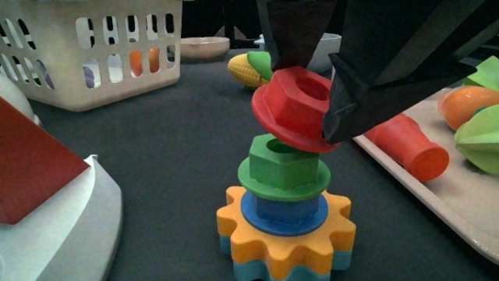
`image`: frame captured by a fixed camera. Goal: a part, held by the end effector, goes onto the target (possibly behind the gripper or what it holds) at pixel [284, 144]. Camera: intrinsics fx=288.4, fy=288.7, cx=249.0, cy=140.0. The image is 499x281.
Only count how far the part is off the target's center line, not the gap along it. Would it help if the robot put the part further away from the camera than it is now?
No
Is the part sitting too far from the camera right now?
Yes
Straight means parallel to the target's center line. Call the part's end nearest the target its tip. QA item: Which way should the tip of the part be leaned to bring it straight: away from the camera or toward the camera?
The tip should be leaned 14° toward the camera.
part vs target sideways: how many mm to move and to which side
4.0 mm, left
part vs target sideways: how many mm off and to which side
4.0 mm, right
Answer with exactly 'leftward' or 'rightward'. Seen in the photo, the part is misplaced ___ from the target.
rightward
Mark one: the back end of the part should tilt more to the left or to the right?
left
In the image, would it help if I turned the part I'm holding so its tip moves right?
Yes
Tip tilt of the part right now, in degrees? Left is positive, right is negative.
+23°
